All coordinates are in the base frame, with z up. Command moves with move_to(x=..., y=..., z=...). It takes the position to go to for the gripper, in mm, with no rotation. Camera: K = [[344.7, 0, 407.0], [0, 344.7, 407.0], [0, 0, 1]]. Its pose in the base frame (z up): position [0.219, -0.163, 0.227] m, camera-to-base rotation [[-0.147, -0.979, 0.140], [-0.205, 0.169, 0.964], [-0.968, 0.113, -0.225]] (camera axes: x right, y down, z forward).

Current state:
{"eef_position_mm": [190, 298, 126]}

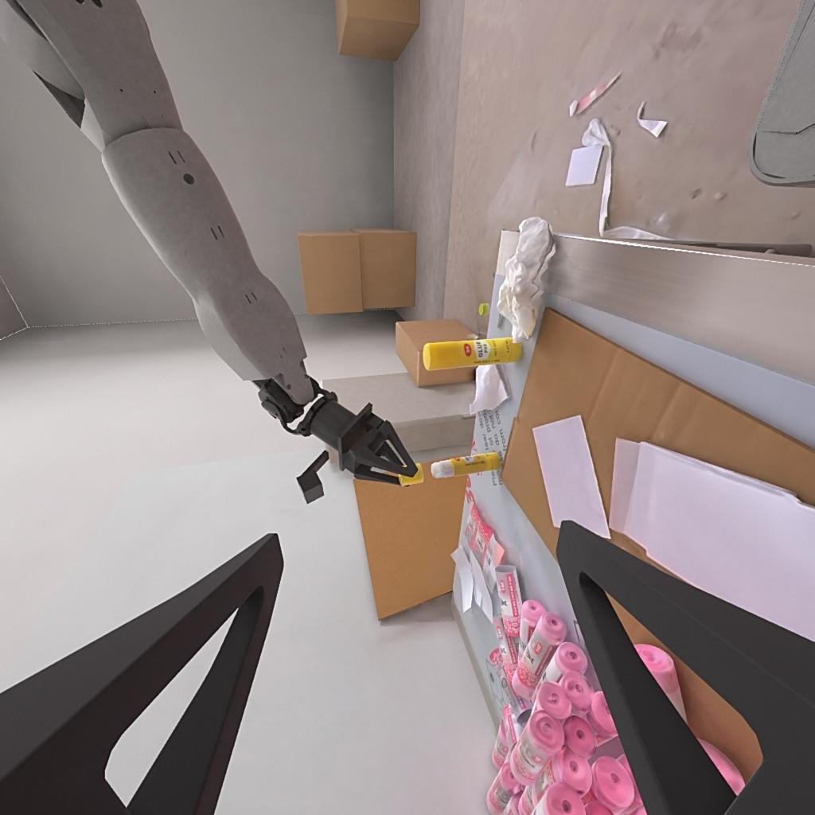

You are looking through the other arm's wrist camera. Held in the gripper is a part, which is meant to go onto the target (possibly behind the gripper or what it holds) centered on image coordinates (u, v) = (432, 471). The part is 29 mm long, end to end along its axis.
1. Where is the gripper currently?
[190, 298, 126]
